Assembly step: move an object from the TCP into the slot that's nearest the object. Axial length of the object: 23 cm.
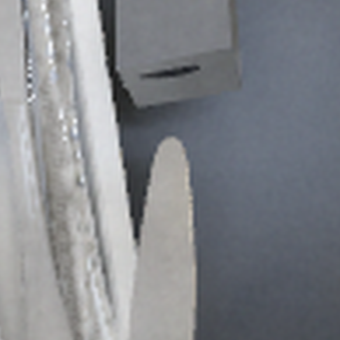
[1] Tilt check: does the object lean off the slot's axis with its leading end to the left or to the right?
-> Right
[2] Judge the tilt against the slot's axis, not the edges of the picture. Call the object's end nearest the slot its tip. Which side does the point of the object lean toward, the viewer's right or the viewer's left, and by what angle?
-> The viewer's right, 3°
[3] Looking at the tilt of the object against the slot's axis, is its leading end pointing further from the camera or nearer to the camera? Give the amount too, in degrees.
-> 0°
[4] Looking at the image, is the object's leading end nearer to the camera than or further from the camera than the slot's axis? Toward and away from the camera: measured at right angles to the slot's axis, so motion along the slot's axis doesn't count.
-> Further
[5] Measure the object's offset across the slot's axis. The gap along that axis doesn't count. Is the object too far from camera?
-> Yes
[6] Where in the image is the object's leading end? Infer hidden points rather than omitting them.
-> [170, 138]
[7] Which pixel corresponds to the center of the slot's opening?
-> [169, 73]
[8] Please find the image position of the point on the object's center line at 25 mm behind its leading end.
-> [168, 214]
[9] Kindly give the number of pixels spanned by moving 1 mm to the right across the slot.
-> 3.4
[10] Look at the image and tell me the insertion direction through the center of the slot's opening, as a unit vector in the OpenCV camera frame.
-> [-0.02, -0.93, 0.37]
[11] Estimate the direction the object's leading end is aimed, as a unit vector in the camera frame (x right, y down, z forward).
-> [0.04, -0.93, 0.37]
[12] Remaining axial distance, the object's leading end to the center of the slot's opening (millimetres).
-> 19 mm
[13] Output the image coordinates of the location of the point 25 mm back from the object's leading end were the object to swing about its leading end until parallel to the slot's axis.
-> [173, 215]
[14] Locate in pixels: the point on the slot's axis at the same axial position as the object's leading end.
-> [171, 127]
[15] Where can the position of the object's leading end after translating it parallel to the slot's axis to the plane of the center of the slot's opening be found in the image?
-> [169, 84]
